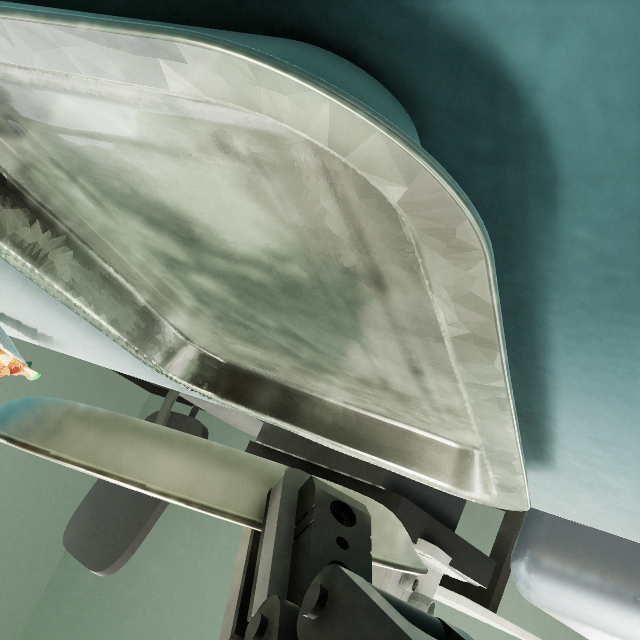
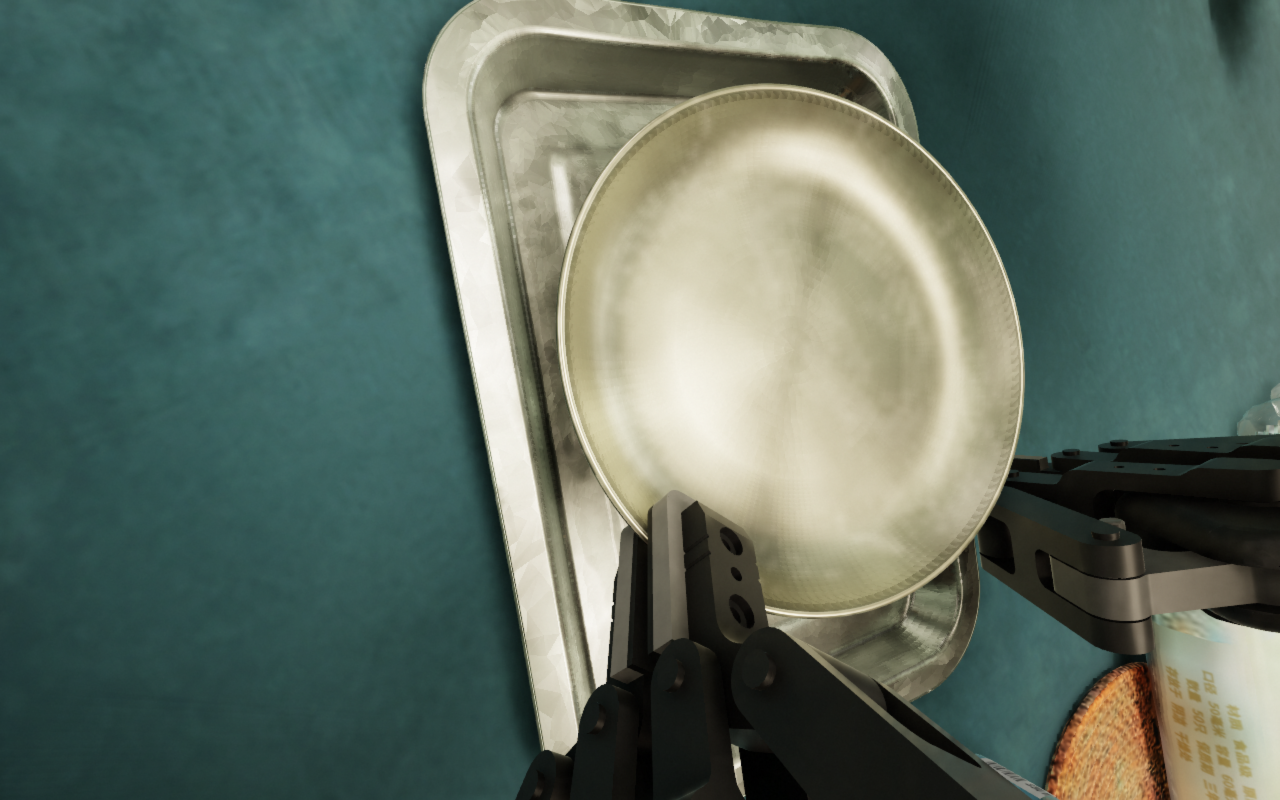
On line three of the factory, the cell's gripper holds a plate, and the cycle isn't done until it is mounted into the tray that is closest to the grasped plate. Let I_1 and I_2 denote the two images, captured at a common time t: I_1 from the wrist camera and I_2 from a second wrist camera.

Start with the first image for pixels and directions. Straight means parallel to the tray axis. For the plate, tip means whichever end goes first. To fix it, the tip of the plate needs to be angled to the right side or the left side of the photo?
It needs to be angled to the right side.
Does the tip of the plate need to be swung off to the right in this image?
Yes.
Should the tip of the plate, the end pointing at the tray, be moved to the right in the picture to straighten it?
Yes
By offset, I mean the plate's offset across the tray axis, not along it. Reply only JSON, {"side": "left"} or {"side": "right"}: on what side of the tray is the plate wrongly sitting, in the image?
{"side": "right"}
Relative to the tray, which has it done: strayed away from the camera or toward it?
away
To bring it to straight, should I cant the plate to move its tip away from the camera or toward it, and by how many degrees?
Tip away from the camera, 2°
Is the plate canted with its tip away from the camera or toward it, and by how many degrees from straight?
Tip toward the camera, 2°
